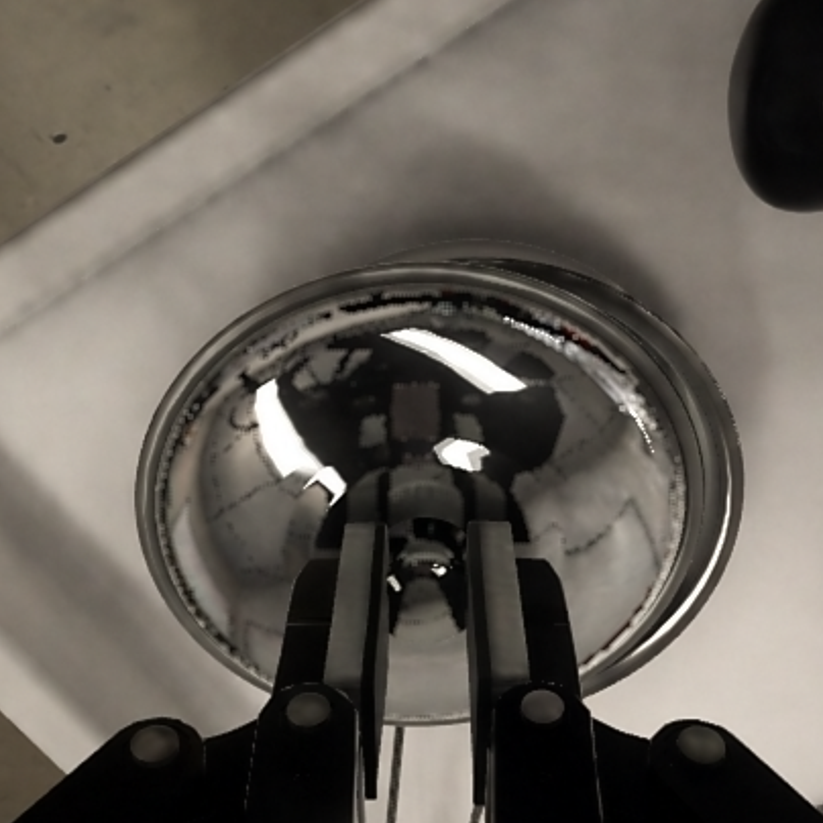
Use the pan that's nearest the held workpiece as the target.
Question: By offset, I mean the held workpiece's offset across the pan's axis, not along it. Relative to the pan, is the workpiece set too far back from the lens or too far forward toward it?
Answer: Too far forward toward the lens, 10.2 mm.

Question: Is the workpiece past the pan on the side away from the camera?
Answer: No

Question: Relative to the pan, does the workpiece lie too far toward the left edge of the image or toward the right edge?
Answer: It lies too far toward the left edge.

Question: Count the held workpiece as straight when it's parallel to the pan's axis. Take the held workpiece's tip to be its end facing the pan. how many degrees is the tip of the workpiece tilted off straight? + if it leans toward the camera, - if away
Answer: +4°

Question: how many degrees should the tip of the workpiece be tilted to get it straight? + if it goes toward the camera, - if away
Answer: -4°

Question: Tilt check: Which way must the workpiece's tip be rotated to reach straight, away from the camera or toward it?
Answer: The tip must be rotated 4° away from the camera.
